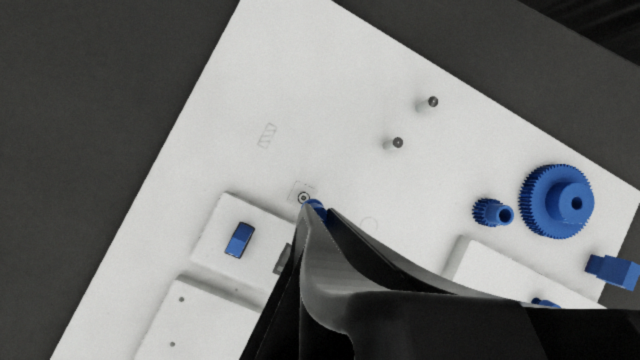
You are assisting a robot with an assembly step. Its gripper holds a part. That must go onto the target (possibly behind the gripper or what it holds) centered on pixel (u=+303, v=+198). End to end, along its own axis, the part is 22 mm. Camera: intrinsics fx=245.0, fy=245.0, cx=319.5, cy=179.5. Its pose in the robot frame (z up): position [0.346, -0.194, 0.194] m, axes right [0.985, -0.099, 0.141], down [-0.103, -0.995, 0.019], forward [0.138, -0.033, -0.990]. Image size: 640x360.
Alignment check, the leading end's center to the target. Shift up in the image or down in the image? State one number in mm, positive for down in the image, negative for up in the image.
-5

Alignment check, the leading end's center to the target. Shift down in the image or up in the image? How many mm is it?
5 mm up

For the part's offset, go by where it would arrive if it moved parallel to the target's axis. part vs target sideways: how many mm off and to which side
4 mm, right

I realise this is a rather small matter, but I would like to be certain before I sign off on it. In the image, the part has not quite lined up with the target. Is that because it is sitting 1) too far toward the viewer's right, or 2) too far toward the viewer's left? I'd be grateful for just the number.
1

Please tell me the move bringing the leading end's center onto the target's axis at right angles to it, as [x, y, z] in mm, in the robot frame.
[-3.1, 5.8, 0.0]

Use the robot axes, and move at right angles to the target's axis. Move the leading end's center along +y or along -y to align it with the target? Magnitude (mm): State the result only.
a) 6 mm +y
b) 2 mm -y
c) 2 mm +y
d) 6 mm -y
a

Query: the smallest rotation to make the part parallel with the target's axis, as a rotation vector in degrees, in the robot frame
[-12, -6, 0]
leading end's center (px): (311, 209)
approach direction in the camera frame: [-0.14, -0.02, 0.99]
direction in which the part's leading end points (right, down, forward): [-0.25, -0.22, 0.94]

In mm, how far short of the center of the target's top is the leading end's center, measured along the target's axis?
Hard to tell when looking along the axis: about 4 to 22 mm. A look from the side would settle it.
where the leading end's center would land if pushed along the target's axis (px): (309, 206)
